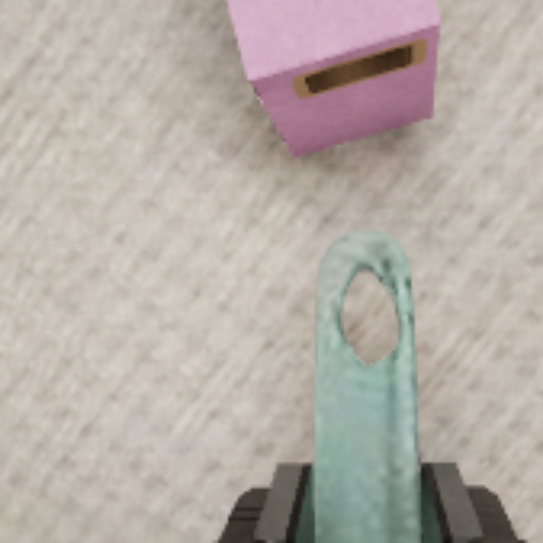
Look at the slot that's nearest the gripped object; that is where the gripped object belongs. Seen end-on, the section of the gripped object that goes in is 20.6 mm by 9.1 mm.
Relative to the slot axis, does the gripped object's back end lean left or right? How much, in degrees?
Left, 14°

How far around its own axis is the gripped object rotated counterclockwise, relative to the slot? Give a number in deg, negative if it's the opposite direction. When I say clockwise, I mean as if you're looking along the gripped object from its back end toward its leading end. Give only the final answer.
-4

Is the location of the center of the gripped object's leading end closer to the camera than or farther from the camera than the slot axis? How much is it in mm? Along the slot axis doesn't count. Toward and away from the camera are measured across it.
Farther, 1.8 mm

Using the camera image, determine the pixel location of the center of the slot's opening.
(359, 70)

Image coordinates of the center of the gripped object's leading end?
(365, 233)

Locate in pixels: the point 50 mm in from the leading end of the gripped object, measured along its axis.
(368, 481)

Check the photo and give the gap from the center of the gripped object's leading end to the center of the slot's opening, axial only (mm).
30.6 mm

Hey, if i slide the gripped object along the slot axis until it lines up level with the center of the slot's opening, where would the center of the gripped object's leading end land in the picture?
(326, 83)

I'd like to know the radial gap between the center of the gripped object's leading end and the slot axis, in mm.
7.3 mm
